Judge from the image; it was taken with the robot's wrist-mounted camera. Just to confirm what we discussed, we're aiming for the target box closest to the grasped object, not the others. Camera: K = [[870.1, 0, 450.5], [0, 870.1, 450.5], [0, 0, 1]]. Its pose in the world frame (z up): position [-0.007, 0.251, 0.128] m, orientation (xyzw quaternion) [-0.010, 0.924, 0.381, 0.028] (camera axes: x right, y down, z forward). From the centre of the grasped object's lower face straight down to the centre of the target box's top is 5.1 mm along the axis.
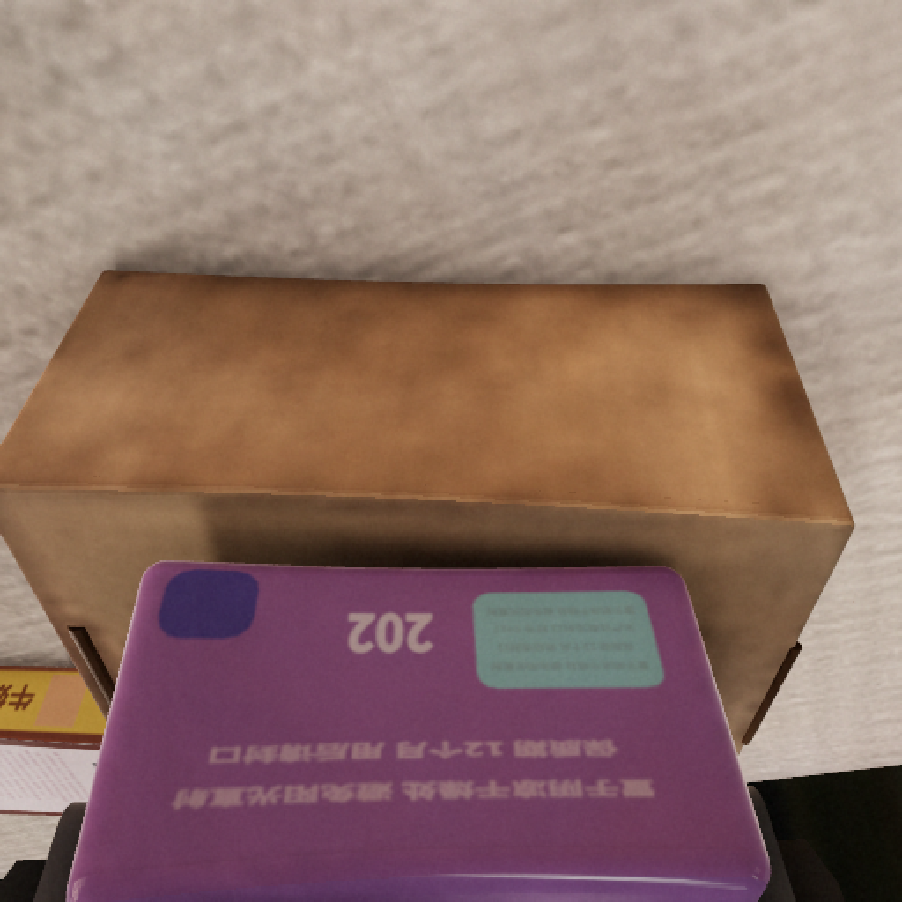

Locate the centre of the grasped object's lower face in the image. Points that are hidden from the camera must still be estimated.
(419, 682)
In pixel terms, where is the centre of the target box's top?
(418, 689)
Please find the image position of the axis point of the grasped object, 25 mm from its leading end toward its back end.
(419, 851)
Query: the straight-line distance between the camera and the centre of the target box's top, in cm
14.7 cm
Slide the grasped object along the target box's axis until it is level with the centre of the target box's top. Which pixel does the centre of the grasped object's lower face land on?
(422, 652)
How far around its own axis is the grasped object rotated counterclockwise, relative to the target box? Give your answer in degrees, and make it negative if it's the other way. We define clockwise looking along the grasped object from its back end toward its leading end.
-1
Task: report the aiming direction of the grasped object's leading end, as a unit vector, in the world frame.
[0.09, 0.04, -1.00]
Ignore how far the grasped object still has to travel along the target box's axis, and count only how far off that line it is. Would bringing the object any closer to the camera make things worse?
Yes
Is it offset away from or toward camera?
Toward
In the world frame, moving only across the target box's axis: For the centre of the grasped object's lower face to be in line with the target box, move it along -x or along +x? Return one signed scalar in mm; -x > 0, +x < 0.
-1
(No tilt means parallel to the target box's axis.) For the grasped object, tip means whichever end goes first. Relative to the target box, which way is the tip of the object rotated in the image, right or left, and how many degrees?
Left, 5 degrees
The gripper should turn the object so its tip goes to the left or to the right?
So the tip goes to the right.
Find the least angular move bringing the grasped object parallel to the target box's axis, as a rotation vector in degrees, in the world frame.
[-3, 5, 0]
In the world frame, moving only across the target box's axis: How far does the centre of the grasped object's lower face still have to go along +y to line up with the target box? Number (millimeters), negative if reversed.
11
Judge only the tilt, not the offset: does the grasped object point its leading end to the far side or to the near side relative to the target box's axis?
Far side
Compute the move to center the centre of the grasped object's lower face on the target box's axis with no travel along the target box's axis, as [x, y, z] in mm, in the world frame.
[1.0, 11.0, 0.0]
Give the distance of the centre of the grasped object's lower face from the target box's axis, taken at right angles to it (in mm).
11 mm
